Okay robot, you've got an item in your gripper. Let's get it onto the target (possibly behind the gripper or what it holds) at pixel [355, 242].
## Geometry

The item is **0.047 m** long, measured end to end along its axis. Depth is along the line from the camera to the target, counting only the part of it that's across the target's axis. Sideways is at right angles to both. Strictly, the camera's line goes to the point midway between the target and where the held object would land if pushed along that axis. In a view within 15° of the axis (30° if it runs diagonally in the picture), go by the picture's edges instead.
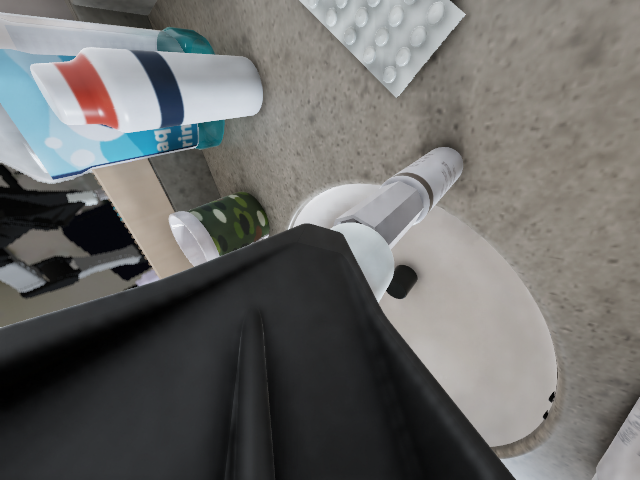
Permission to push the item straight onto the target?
Not yet. Swing the item's tail end 12° away from the camera, pivoting on its leading end. Shift the item 4.8 mm up in the image. Then push it straight on.
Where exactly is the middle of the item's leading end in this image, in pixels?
(356, 258)
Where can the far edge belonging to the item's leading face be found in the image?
(335, 277)
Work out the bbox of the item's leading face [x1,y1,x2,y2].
[323, 221, 395, 292]
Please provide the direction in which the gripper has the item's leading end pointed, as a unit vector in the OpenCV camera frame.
[0.53, -0.34, 0.78]
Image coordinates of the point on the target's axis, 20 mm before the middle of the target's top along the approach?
(324, 269)
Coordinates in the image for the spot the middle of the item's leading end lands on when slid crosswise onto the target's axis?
(347, 249)
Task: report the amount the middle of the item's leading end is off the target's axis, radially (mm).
4.8 mm
